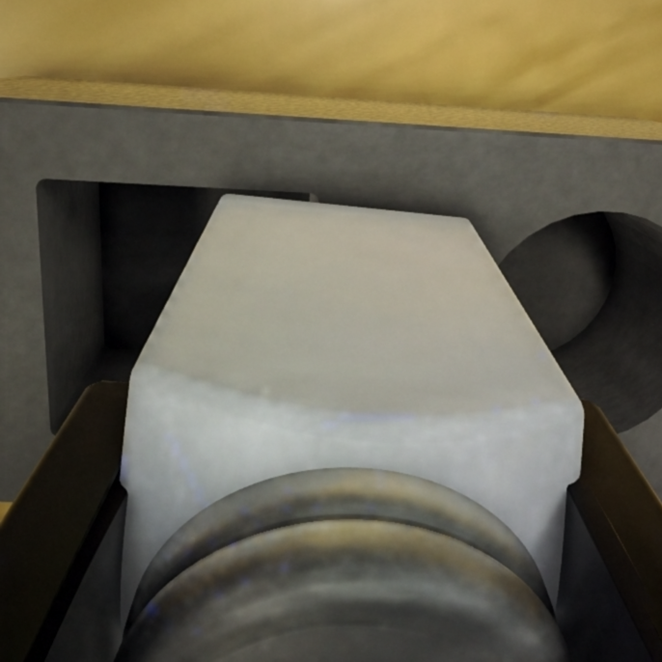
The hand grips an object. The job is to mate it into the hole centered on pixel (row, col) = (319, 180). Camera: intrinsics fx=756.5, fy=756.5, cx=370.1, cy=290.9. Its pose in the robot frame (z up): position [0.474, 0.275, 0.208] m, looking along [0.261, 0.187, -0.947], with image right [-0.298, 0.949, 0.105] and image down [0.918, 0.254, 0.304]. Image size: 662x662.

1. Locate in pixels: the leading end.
(335, 321)
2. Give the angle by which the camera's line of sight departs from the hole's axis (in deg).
21°
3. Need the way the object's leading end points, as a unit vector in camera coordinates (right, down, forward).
[-0.05, -0.37, 0.93]
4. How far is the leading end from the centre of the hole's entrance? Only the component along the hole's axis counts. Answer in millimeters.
2.5 mm
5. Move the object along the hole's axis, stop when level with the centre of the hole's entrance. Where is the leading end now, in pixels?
(334, 315)
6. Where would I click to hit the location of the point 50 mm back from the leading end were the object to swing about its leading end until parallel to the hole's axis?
(373, 534)
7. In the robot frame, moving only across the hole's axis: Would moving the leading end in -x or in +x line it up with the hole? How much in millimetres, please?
+x, 6.3 mm
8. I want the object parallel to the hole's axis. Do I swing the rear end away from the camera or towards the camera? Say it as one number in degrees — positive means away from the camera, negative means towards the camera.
-4
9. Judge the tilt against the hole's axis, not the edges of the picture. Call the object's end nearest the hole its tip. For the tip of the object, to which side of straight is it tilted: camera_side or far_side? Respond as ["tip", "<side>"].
["tip", "camera_side"]
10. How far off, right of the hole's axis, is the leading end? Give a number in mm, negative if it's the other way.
21.7
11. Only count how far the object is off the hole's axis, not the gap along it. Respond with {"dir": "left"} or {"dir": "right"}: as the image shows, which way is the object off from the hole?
{"dir": "right"}
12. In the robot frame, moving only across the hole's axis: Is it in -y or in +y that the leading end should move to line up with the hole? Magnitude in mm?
-y, 21.0 mm
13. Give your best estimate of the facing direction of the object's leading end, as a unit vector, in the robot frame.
[-0.08, 0.03, -1.00]
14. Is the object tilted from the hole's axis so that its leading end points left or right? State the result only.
Right
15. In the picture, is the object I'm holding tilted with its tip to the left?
No
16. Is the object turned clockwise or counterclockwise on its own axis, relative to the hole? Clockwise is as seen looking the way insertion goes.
Clockwise
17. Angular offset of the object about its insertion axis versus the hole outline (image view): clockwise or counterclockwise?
clockwise
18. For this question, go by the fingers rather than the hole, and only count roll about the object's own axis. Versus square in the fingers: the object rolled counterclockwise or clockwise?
Clockwise
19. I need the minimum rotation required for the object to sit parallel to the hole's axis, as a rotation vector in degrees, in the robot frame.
[-2, -5, 0]
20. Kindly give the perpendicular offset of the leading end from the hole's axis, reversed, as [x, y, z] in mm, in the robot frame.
[6.3, -21.0, 0.0]
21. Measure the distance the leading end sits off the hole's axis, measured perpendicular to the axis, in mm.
21.9 mm
